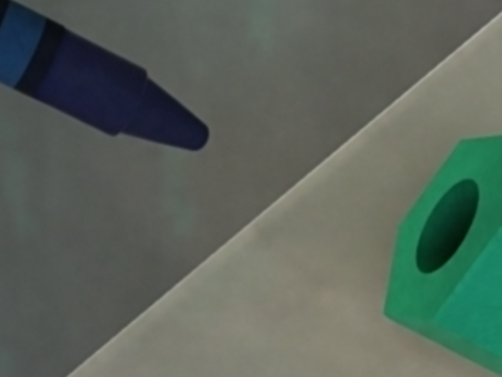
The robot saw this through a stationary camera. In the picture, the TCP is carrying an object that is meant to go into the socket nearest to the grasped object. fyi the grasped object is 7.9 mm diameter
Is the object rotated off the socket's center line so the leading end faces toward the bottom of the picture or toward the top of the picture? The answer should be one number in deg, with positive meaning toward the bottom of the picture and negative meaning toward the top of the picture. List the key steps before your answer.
Leading end at (206, 141)
20 mm back along its center line: (32, 54)
If it were straight, that would be at (35, 50)
The difference has a component of 5.1 px toward the bottom of the picture
At about 10.04 px/mm, that's 5.1 / 10.04 = 0.5 mm
Its tail end leans asin(0.5 / 20) = 1° that way, so its leading end points toward the top of the picture
Answer: -1

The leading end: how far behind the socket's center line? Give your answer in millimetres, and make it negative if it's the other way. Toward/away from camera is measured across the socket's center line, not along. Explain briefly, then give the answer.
Leading end at (206, 141), socket at (446, 225)
Gap along the axis ≈ 24.5 mm
Pushed straight in, it lands at (400, 244)
Its miss has a component of 32.0 px away from the viewer
Scale that way ≈ 3.65 px/mm
Offset = 32.0 / 3.65 = 8.8 mm
Answer: 8.8

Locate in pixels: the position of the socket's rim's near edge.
(466, 235)

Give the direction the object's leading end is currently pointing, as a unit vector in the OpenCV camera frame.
[0.86, 0.40, 0.32]
